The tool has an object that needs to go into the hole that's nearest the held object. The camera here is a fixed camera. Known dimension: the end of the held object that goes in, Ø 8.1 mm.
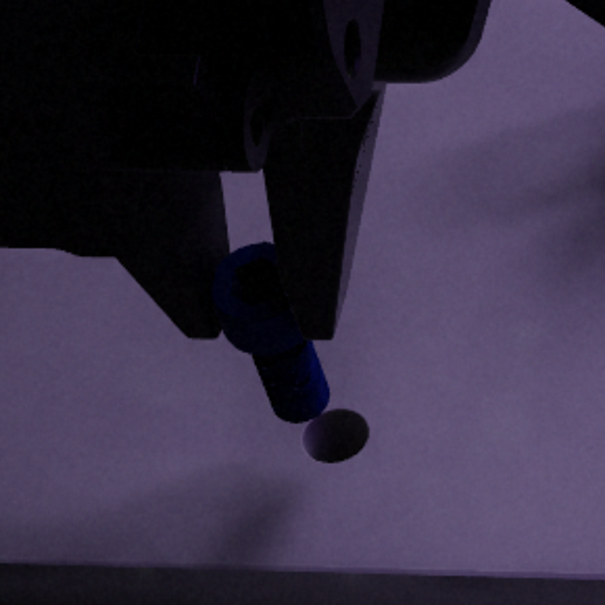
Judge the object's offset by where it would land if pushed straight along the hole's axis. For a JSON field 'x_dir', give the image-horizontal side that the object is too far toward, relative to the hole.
left
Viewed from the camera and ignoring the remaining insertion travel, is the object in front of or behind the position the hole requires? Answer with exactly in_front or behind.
in_front
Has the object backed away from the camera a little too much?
No
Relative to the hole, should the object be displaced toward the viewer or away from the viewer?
Away from the viewer
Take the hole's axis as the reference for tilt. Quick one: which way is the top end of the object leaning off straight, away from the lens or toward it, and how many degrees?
Toward the lens, 6°
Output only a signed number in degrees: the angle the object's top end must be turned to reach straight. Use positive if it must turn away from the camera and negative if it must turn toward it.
6
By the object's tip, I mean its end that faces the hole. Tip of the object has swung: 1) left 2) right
2
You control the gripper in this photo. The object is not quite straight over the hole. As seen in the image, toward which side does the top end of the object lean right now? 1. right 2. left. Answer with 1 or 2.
2
